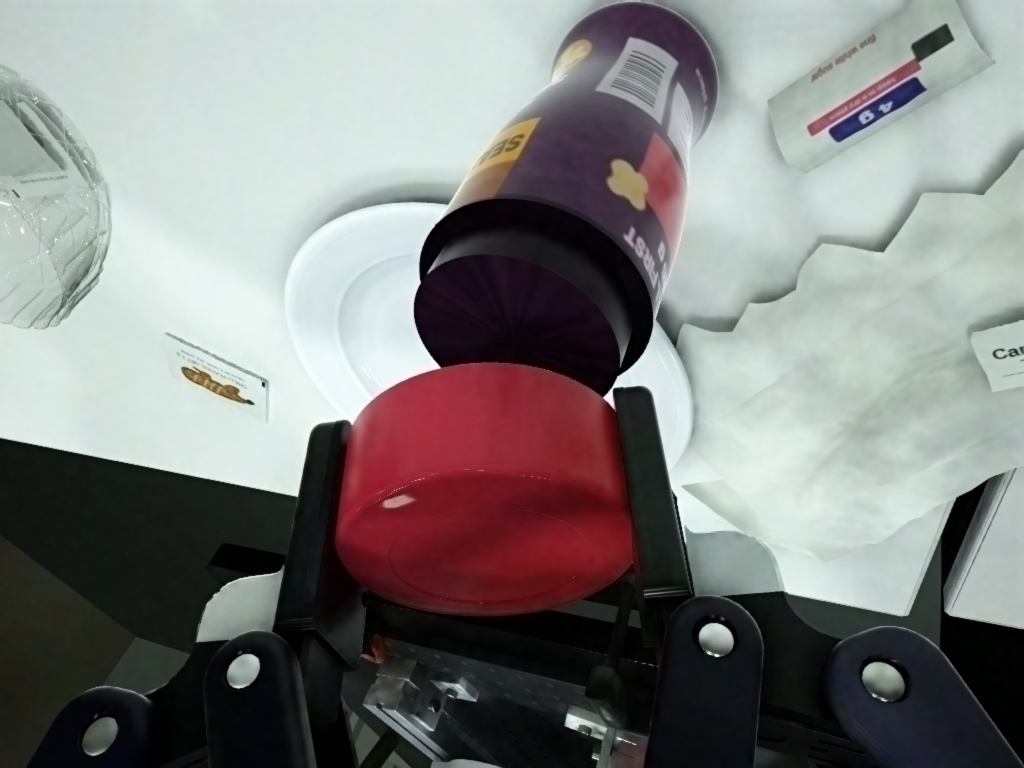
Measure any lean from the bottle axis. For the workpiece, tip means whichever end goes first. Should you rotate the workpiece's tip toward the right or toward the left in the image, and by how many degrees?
Toward the right, 20°

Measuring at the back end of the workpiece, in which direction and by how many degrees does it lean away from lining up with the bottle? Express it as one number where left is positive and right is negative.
-20°

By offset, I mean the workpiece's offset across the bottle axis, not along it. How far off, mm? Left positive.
-4.4 mm

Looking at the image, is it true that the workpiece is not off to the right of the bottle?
No

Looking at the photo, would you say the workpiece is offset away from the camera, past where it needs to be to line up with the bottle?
Yes

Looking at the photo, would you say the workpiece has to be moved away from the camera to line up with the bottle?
No

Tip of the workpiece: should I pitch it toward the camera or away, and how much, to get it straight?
Toward, 7°

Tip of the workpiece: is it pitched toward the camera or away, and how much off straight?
Away, 7°

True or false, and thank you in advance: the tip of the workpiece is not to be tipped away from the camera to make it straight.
True
